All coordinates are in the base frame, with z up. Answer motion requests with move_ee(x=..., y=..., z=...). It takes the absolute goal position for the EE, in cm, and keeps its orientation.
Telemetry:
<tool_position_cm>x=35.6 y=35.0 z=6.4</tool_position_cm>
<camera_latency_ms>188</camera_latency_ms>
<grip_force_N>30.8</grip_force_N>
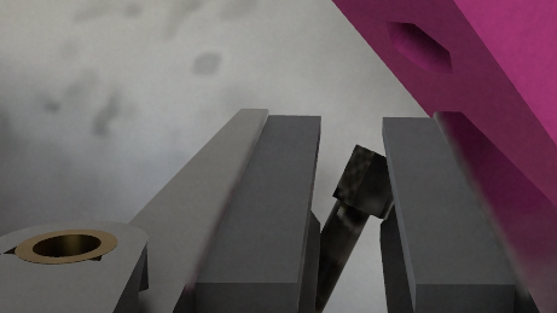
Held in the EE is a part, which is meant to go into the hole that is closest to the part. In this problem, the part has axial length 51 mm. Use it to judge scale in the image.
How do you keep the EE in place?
move_ee(x=35.6, y=35.0, z=6.4)
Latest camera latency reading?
188 ms
